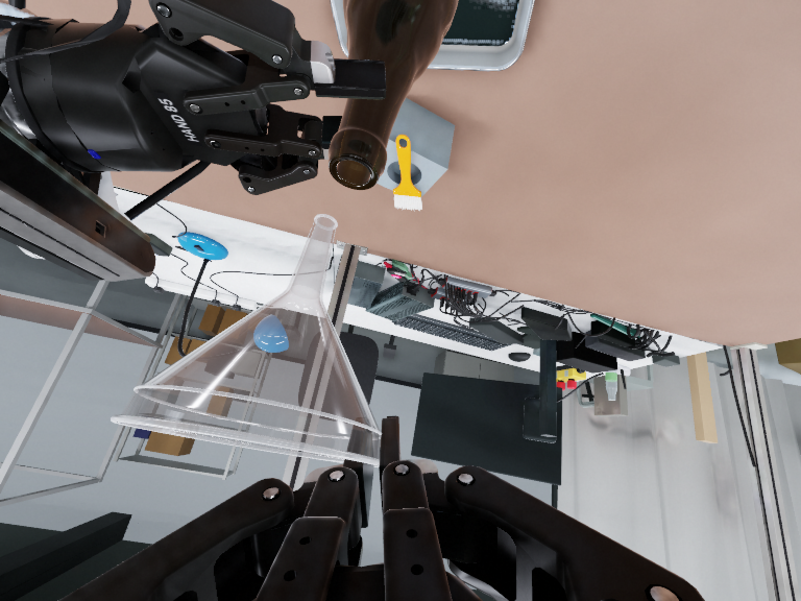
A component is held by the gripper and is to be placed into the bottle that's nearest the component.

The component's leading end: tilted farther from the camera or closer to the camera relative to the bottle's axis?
Farther
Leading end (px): (326, 221)
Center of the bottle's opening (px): (353, 173)
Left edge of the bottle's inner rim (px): (335, 167)
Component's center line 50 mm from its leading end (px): (300, 306)
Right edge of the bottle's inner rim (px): (370, 180)
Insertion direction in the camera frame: [0.17, -0.92, 0.36]
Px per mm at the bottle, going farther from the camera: 1.1
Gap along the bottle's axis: 34.4 mm
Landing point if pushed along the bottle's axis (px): (341, 169)
